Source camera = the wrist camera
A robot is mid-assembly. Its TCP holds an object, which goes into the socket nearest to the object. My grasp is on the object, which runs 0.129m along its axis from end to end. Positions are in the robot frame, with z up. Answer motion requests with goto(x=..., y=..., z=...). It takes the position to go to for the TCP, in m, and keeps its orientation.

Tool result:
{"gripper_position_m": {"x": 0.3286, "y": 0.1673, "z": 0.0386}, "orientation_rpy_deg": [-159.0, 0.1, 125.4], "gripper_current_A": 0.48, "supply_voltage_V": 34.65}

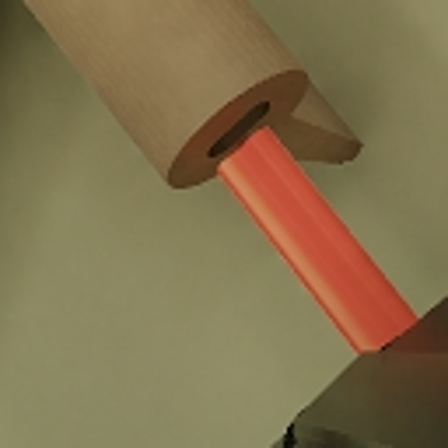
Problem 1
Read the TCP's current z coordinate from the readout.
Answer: 0.0386
